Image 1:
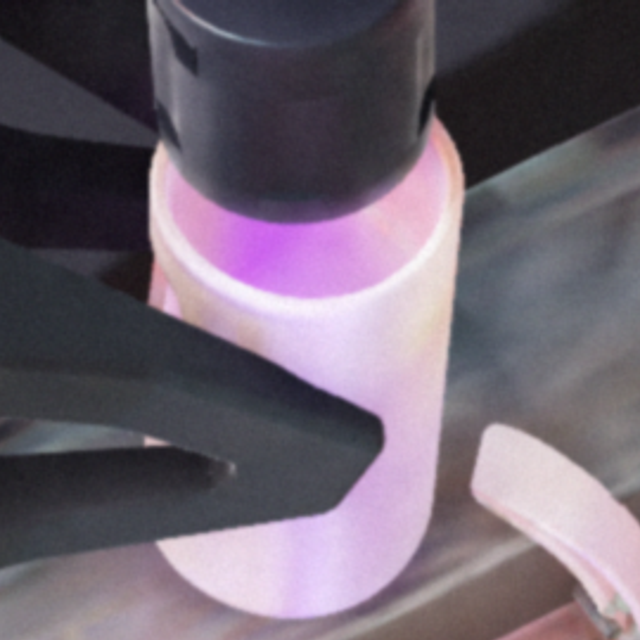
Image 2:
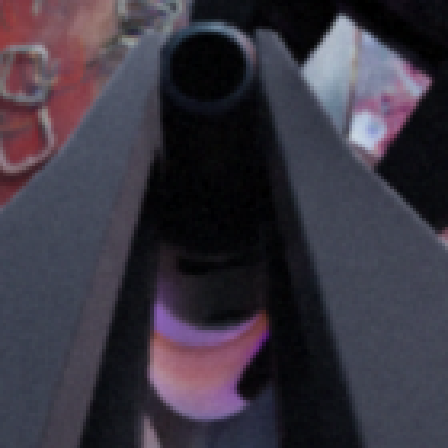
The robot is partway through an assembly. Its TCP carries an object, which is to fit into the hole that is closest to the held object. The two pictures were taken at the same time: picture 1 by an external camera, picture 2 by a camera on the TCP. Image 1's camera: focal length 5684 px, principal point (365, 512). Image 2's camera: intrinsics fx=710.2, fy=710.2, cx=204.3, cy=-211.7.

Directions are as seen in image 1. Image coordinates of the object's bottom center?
(295, 112)
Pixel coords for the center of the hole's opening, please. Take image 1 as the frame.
(307, 180)
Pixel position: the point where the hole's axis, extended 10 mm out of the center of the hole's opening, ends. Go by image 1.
(310, 120)
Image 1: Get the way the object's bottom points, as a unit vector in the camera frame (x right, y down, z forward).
[0.01, 0.50, 0.87]
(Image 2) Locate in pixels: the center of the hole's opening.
(200, 251)
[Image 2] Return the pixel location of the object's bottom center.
(213, 238)
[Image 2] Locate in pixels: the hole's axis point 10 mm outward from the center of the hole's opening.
(198, 231)
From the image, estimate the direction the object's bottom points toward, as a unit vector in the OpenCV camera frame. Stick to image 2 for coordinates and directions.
[0.02, 0.81, 0.59]
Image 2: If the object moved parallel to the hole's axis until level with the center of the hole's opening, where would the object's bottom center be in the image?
(214, 254)
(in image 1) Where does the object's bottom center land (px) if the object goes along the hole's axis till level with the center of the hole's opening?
(292, 162)
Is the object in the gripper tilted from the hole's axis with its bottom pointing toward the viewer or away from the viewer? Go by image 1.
away
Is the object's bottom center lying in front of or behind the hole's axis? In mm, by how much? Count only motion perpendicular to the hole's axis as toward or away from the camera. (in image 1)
behind, 2.1 mm
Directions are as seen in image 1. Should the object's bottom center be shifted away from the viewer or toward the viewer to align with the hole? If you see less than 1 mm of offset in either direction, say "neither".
toward
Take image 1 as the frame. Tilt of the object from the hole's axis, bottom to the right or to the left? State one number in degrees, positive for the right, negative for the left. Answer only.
3.0
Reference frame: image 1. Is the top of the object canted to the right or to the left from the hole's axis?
left
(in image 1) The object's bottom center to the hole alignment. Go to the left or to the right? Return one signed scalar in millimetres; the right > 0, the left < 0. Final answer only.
1.5
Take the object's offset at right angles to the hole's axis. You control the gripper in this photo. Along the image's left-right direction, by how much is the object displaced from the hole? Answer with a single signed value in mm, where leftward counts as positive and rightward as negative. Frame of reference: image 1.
+1.5 mm
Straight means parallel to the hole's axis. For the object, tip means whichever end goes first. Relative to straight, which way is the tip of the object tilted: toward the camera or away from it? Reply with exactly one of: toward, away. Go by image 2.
toward
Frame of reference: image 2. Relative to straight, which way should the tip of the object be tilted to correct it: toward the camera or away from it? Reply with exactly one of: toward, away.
away
